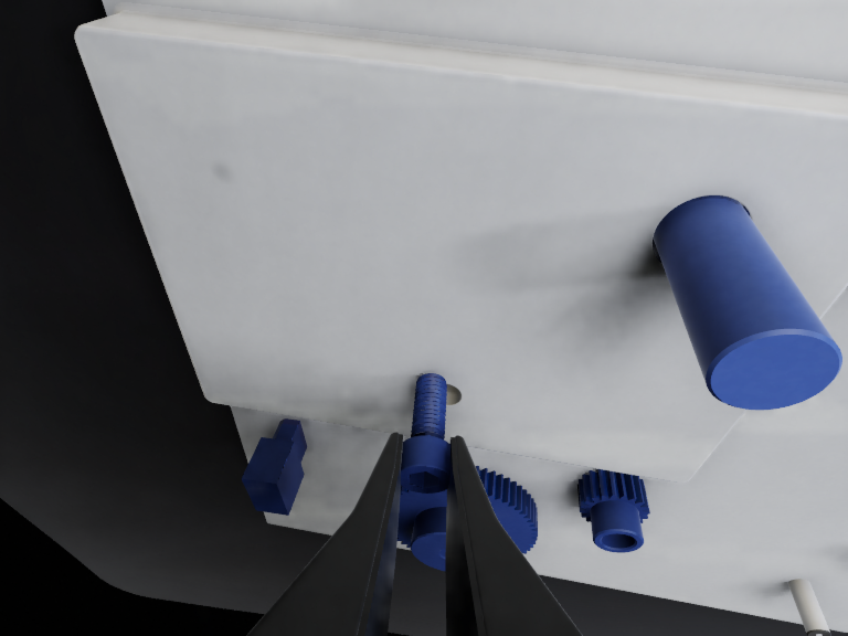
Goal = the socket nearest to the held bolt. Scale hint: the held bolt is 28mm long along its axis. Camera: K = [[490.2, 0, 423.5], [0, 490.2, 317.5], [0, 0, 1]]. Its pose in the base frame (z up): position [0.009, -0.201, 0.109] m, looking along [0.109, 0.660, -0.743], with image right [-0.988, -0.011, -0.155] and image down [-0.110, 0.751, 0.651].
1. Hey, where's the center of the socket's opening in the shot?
(444, 395)
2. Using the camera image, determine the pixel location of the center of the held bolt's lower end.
(431, 383)
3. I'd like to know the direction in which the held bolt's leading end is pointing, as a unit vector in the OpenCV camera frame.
[0.07, -0.69, 0.72]
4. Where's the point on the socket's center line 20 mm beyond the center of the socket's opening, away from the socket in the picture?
(434, 457)
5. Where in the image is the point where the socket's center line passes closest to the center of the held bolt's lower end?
(444, 398)
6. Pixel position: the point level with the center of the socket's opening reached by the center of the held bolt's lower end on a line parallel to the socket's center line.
(432, 380)
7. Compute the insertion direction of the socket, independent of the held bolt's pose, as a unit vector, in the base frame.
[0.00, 0.00, -1.00]
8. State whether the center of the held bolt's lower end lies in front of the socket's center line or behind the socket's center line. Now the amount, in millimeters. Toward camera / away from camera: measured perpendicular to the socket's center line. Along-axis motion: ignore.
5 mm in front
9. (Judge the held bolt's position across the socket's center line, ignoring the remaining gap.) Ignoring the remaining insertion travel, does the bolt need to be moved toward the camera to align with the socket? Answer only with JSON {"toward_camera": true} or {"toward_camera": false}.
{"toward_camera": false}
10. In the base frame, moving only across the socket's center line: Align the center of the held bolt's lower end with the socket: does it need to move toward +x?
no
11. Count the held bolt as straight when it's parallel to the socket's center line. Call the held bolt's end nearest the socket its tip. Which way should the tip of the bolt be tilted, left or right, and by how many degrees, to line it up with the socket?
Right, 5 degrees
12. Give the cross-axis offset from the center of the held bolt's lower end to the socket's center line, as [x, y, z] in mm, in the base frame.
[-3.6, 5.5, 0.0]
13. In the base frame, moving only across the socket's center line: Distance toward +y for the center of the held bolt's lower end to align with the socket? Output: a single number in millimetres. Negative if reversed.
6
